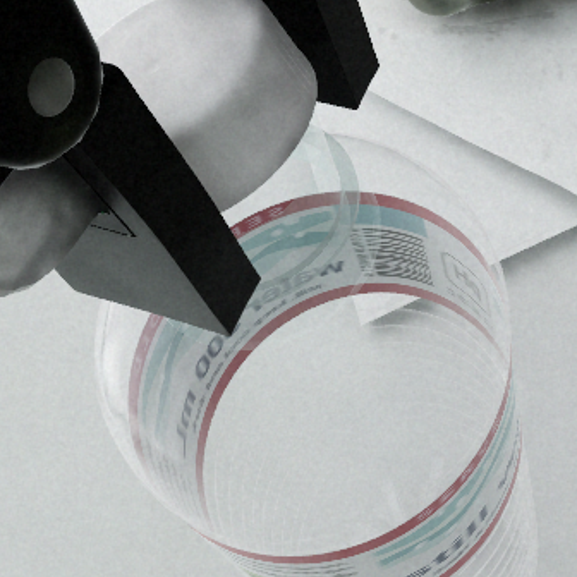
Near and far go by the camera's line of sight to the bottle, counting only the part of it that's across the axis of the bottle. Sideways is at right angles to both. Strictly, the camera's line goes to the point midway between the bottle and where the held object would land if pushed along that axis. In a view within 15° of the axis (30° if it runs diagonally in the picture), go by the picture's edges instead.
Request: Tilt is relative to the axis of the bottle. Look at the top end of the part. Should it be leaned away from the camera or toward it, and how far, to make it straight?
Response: Toward the camera, 12.3 degrees

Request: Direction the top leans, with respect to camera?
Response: Away from the camera.

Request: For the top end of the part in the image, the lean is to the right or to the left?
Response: left

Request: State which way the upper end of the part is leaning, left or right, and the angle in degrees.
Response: Left, 11.4 degrees

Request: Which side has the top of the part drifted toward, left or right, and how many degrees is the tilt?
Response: Left, 11.4°
